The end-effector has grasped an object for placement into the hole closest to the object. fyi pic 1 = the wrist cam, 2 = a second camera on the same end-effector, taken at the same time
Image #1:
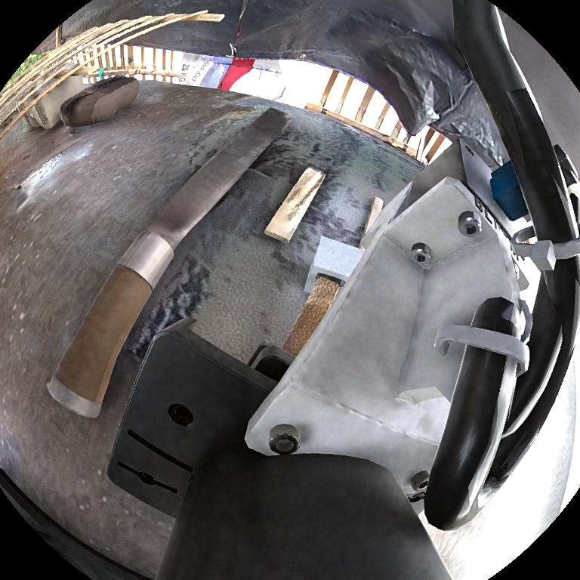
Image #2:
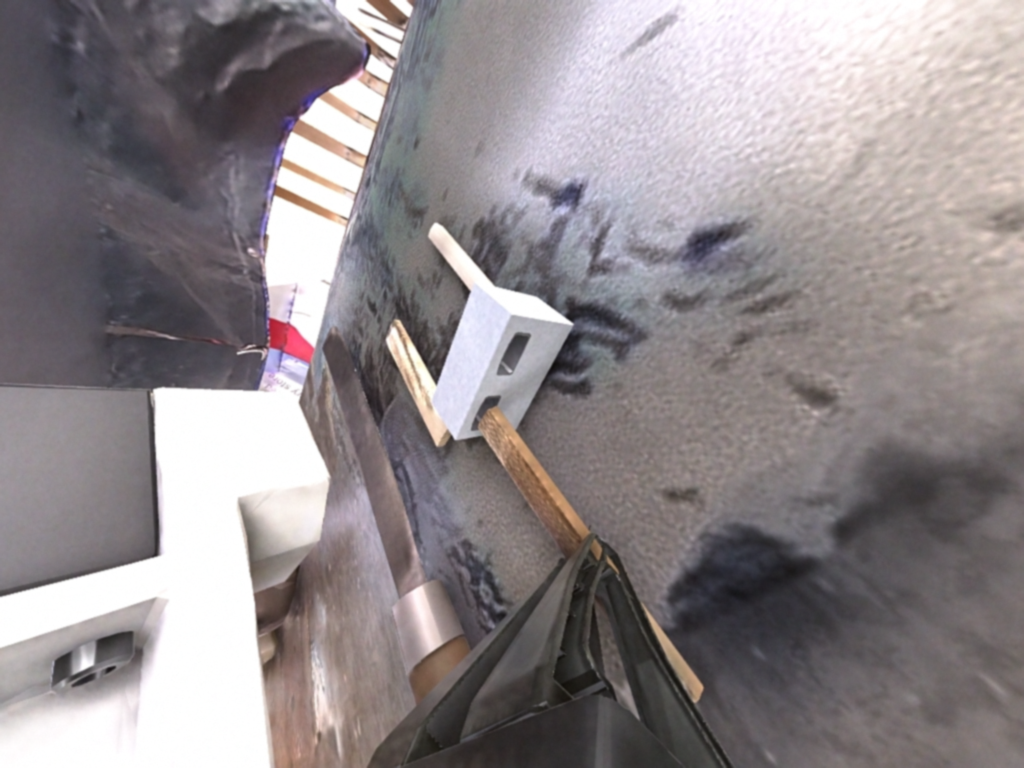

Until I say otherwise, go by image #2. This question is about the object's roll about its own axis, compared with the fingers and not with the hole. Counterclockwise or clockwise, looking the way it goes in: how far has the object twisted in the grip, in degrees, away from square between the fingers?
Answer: counterclockwise, 22 degrees
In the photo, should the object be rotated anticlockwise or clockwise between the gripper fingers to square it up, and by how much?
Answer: It should be rotated 22° clockwise between the fingers.
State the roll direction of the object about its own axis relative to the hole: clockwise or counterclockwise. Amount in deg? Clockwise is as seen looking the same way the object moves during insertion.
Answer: counterclockwise, 10°
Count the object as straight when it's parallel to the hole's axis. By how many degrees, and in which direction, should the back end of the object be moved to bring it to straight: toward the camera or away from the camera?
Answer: 14°, toward the camera
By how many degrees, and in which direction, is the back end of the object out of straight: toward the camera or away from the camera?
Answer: 14°, away from the camera
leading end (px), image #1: [329, 281]
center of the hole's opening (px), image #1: [330, 279]
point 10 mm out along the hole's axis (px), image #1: [327, 291]
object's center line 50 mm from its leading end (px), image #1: [296, 346]
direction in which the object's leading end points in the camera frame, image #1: [0.47, -0.82, 0.32]
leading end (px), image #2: [486, 417]
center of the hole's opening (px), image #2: [485, 413]
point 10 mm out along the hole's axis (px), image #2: [496, 428]
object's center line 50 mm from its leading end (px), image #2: [556, 515]
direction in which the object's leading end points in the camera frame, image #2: [-0.57, -0.73, 0.37]
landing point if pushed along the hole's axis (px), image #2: [484, 414]
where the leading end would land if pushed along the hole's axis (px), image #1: [330, 279]
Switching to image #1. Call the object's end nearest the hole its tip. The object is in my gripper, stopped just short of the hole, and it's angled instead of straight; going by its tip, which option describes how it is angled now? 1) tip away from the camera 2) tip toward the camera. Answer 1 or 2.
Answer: 2
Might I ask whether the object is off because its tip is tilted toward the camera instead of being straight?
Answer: Yes
